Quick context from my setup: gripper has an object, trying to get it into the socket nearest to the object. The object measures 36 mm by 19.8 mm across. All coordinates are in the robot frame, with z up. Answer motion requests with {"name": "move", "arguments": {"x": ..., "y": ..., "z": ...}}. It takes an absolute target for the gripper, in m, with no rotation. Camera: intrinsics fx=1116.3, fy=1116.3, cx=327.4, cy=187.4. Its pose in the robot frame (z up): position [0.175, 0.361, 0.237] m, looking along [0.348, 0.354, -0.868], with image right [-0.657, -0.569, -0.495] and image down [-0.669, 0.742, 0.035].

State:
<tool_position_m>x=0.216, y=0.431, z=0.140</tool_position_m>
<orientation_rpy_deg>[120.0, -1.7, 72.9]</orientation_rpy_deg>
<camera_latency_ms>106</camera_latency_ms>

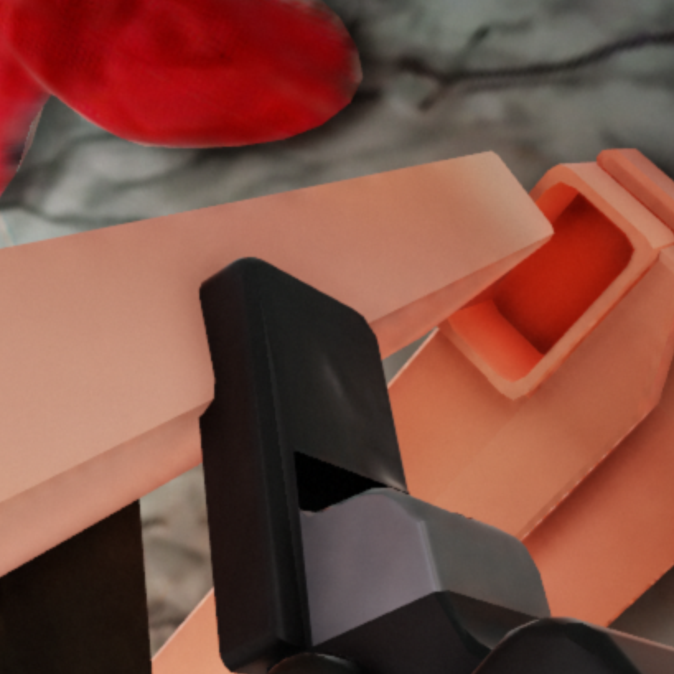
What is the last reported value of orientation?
[120.0, -1.7, 72.9]
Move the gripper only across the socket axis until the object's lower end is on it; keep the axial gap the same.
{"name": "move", "arguments": {"x": 0.200, "y": 0.426, "z": 0.140}}
